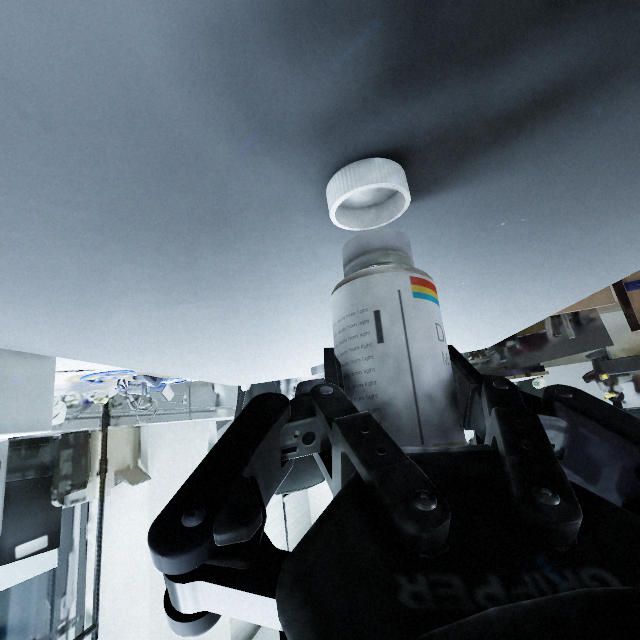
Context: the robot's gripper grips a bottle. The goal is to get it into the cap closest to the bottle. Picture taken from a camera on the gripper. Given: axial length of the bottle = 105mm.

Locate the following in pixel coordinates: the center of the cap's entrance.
(369, 209)

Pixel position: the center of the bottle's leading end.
(375, 249)

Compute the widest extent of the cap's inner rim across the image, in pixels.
73 px

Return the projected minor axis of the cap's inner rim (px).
38 px

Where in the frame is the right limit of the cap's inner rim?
(405, 200)

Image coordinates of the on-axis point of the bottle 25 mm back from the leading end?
(381, 293)

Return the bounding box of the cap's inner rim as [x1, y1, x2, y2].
[334, 187, 405, 228]

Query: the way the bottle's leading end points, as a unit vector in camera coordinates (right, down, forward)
[-0.06, -0.93, 0.35]

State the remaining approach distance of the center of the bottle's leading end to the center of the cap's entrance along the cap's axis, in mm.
15.8 mm

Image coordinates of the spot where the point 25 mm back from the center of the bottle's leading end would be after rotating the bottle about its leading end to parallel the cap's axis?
(384, 294)

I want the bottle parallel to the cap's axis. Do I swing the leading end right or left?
Left

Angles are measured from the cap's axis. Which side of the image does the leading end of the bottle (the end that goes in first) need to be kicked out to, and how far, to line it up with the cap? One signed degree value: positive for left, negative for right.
3°

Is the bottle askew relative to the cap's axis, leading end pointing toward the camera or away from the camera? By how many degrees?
Away, 6°

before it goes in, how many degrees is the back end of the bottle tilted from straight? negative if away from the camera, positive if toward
+6°

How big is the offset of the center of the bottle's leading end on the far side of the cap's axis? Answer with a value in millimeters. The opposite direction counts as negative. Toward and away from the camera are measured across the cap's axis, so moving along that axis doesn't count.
11.6

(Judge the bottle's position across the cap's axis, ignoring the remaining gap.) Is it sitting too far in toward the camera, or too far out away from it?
Too far out away from it
